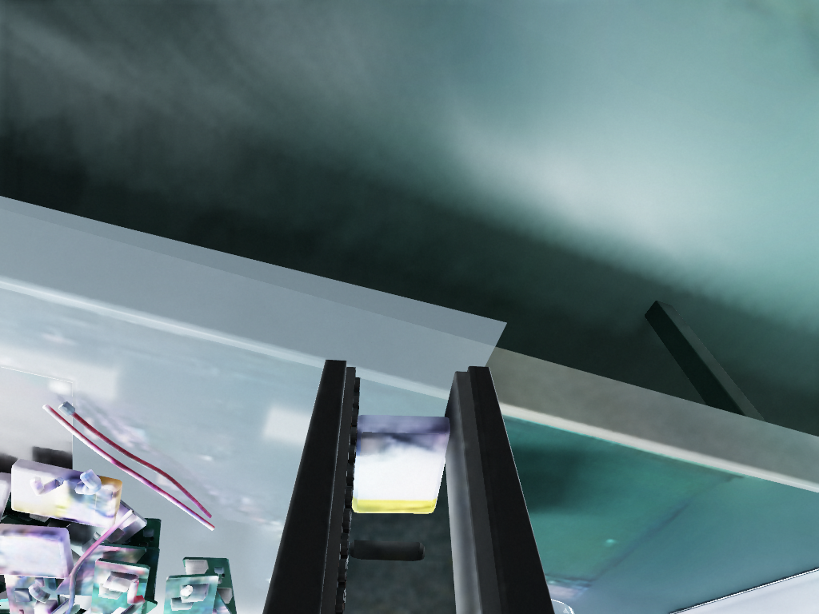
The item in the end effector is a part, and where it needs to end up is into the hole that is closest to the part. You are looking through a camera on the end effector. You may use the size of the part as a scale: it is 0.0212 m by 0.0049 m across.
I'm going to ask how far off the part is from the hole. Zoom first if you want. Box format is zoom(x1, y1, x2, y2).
zoom(300, 334, 580, 614)
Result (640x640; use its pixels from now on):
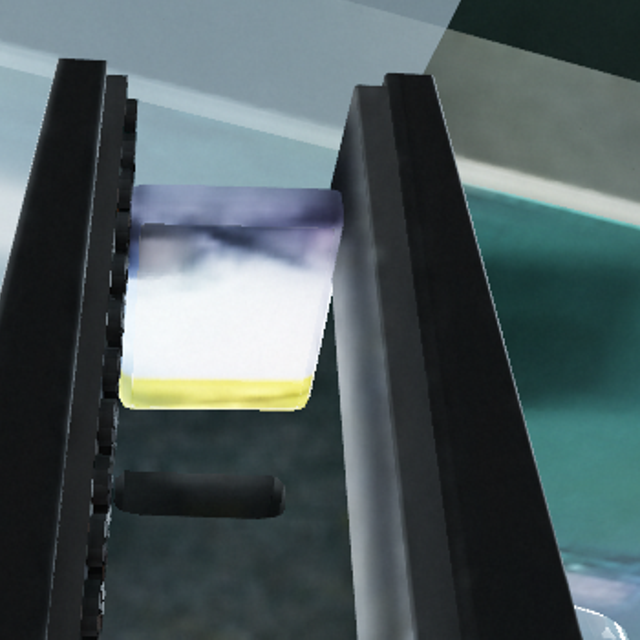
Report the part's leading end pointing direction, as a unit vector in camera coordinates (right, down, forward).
[-0.09, 0.81, 0.58]
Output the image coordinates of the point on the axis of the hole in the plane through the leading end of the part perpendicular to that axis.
(218, 370)
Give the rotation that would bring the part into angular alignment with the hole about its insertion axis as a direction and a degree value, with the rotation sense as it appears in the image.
clockwise 2 deg
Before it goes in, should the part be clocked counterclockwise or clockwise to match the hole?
clockwise
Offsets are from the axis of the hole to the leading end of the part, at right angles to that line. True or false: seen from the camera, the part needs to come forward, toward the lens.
False
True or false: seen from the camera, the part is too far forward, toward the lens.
True
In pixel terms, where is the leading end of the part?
(213, 396)
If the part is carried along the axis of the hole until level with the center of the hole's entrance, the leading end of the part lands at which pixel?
(195, 520)
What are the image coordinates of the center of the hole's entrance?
(200, 494)
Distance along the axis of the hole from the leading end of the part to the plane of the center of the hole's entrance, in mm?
26.1 mm
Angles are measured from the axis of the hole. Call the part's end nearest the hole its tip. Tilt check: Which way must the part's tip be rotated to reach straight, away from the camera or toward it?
The tip must be rotated 2° toward the camera.
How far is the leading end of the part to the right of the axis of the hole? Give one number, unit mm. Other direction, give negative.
-0.1
